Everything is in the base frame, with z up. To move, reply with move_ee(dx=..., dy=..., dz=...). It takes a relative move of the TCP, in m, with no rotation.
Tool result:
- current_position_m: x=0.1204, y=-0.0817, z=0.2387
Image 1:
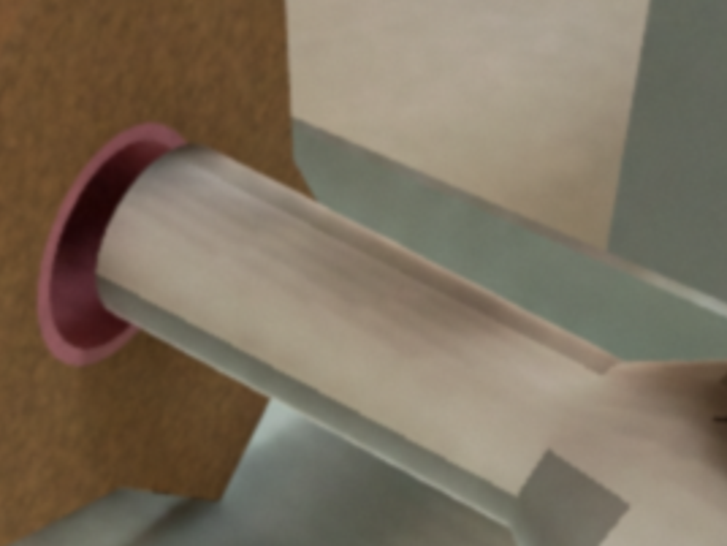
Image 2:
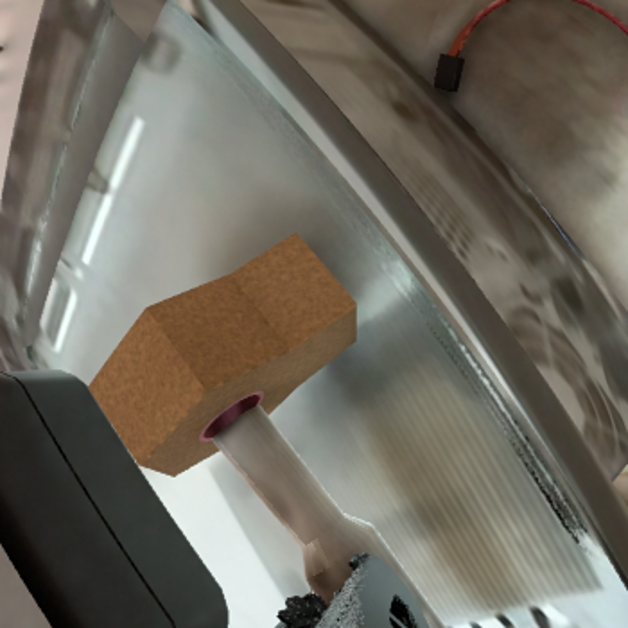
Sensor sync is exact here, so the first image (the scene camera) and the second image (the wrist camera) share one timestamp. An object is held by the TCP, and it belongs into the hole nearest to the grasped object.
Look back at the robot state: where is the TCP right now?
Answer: x=0.1204, y=-0.0817, z=0.2387
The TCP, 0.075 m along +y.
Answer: move_ee(dx=0.0000, dy=0.0750, dz=0.0000)
